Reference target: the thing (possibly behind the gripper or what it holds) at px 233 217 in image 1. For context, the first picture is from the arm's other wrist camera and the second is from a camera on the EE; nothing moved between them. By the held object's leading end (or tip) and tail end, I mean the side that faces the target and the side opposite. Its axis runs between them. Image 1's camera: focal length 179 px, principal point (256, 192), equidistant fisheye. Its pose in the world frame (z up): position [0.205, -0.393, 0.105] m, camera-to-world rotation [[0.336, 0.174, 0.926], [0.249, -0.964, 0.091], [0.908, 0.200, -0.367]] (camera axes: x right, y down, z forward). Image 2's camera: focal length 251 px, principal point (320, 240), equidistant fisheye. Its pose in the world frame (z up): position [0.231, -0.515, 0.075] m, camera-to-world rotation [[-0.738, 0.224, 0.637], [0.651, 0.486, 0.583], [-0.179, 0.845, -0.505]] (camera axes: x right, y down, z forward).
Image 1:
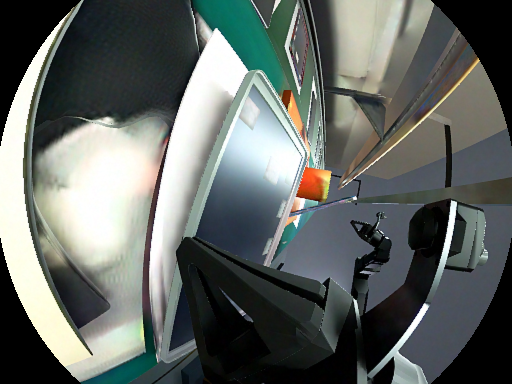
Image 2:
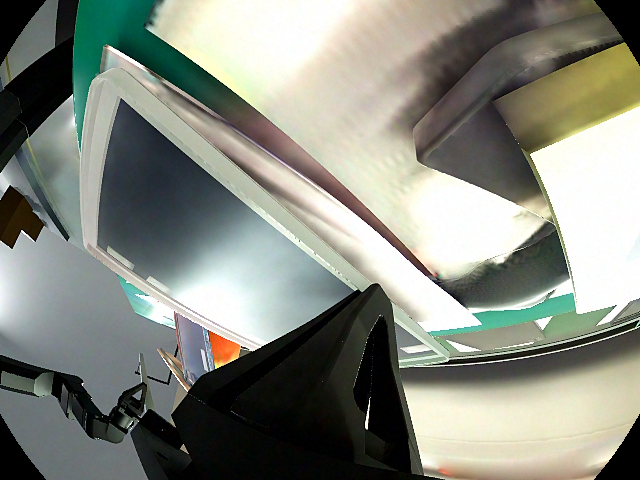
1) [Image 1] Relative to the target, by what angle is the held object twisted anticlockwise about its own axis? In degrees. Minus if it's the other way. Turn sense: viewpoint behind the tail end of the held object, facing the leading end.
-5
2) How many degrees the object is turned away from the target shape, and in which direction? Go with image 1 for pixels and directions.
5° clockwise
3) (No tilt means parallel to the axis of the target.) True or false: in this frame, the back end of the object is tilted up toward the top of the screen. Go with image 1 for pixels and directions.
False
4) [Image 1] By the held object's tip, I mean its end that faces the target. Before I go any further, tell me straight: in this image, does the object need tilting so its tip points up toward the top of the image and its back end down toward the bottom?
No
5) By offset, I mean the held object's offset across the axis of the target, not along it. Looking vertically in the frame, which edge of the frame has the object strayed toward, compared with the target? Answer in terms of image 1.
The bottom edge
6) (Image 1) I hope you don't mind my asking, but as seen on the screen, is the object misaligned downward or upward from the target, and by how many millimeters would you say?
Downward, 21.2 mm
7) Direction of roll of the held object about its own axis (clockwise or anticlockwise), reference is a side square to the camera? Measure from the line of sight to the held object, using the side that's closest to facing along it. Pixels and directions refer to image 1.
Anticlockwise
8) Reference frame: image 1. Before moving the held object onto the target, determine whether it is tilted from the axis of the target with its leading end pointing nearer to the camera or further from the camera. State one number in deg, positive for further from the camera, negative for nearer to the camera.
5
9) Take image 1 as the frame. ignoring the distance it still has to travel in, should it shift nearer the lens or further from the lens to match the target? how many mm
further from the lens, 4.1 mm
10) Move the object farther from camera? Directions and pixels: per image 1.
Yes
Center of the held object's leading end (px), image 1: (245, 242)
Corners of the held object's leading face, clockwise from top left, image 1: (248, 66), (303, 152), (245, 307), (158, 359)
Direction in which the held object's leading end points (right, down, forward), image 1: [-0.83, -0.29, 0.47]
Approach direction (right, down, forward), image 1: [-0.91, -0.20, 0.37]
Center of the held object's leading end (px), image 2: (259, 309)
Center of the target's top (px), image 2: (283, 290)
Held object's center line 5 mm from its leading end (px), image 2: (257, 316)
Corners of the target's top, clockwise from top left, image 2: (97, 42), (484, 323), (328, 336), (109, 239)
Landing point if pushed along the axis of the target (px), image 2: (268, 278)
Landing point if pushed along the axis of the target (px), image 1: (225, 235)
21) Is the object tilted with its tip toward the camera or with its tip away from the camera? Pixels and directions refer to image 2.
It's tilted 9° with its tip away from the camera.
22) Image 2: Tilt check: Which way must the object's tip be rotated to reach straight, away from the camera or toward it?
The tip must be rotated 9° toward the camera.
